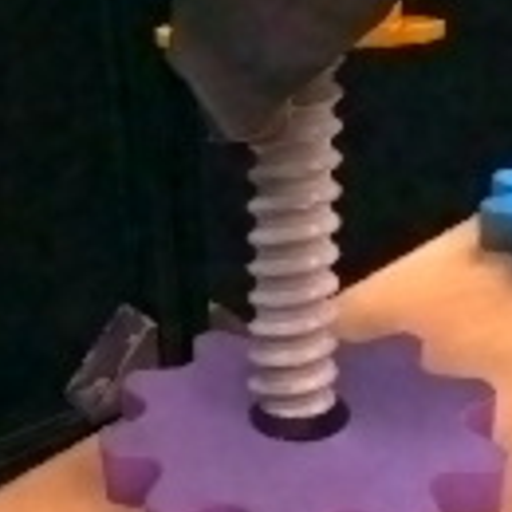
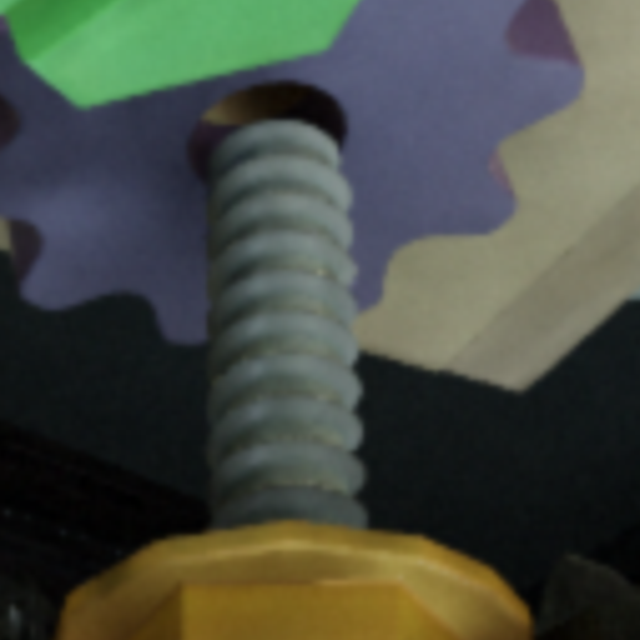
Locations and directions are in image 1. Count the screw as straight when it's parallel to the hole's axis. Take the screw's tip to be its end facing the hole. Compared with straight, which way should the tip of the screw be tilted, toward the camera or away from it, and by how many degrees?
Away from the camera, 11°

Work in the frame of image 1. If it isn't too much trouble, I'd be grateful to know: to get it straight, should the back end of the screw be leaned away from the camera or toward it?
Toward

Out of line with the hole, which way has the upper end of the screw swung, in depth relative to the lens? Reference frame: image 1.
Away from the lens

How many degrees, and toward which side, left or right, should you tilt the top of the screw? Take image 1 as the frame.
2 degrees, left

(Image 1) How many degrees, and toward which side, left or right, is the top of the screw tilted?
2 degrees, right
